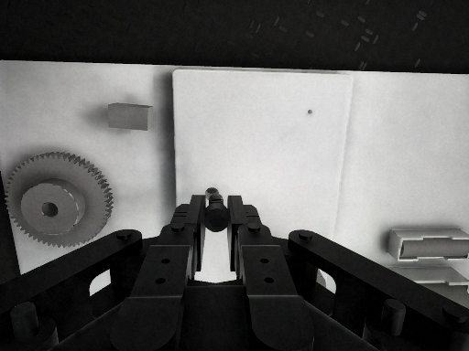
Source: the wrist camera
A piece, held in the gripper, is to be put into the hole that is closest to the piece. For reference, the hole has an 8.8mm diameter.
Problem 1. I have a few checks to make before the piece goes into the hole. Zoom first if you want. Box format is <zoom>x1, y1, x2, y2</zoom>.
<zoom>170, 150, 270, 250</zoom>
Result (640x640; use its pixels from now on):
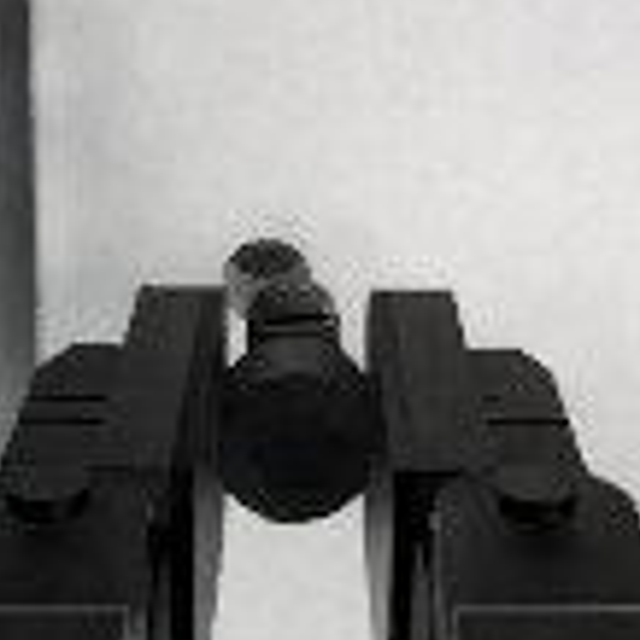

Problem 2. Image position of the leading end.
(293, 319)

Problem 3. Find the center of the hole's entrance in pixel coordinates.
(265, 283)

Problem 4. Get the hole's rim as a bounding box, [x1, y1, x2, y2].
[220, 240, 310, 325]

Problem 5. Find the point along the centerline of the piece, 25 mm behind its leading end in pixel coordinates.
(295, 432)

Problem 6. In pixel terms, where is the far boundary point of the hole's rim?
(266, 325)

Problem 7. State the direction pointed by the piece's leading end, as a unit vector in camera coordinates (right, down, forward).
[-0.06, -0.28, 0.96]

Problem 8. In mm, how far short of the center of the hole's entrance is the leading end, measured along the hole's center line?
18.5 mm

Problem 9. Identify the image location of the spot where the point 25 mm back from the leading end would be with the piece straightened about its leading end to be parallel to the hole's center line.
(297, 435)

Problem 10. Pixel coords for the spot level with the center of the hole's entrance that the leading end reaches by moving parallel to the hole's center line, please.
(291, 252)

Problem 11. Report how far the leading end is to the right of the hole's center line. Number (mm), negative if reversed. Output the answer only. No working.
2.6

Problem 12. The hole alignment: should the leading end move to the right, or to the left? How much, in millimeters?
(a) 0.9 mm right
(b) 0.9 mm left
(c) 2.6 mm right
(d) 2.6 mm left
d

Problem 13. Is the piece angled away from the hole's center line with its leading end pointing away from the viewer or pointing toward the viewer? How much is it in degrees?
Away, 0.4°

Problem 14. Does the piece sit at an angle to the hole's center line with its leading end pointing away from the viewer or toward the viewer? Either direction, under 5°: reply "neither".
neither

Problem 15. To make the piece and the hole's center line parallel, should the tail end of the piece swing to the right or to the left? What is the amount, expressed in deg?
Right, 0.2°

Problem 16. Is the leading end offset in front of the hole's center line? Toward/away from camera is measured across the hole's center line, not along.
Yes

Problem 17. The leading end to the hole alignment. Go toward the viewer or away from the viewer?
Away
